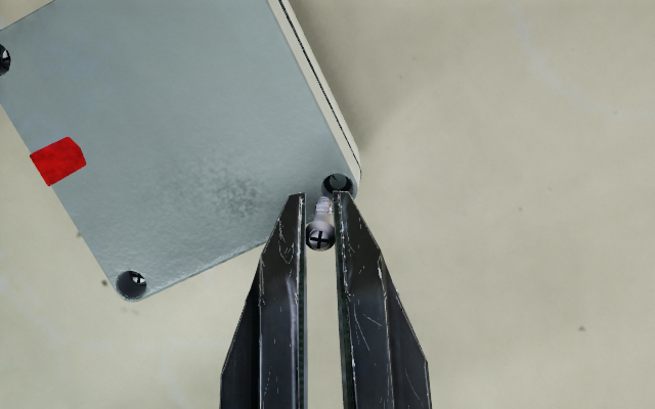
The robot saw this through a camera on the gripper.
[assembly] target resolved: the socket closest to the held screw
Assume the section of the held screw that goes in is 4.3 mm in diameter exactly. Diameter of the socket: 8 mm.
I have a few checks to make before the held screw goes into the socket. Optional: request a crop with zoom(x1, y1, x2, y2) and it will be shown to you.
zoom(250, 140, 360, 250)
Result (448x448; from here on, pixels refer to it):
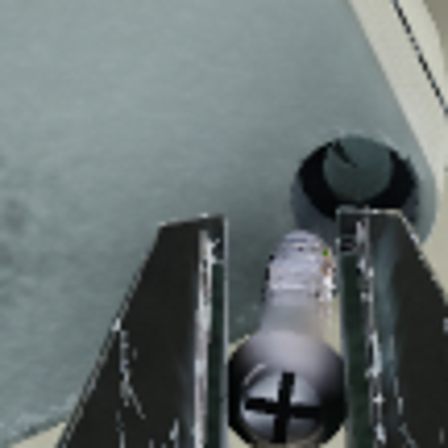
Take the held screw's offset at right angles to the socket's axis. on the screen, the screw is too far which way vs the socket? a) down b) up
a
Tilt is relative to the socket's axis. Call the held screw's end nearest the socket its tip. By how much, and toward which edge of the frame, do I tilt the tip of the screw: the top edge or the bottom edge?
5° toward the bottom edge
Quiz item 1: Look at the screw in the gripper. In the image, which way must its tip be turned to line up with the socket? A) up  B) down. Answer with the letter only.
B
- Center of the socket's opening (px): (354, 201)
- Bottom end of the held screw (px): (301, 258)
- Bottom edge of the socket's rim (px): (353, 264)
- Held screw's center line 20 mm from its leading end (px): (286, 380)
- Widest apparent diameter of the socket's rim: 128 px
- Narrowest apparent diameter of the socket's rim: 124 px
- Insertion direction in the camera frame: [0.04, -0.26, 0.96]
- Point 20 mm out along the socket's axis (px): (344, 286)
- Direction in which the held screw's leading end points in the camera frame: [0.04, -0.34, 0.94]
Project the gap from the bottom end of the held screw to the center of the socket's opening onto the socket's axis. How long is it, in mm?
Unclear when looking along the axis: probably 0 to 6 mm. A side view would help.
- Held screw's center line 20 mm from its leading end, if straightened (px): (284, 352)
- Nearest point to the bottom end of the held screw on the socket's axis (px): (353, 210)
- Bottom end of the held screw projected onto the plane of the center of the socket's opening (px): (303, 249)
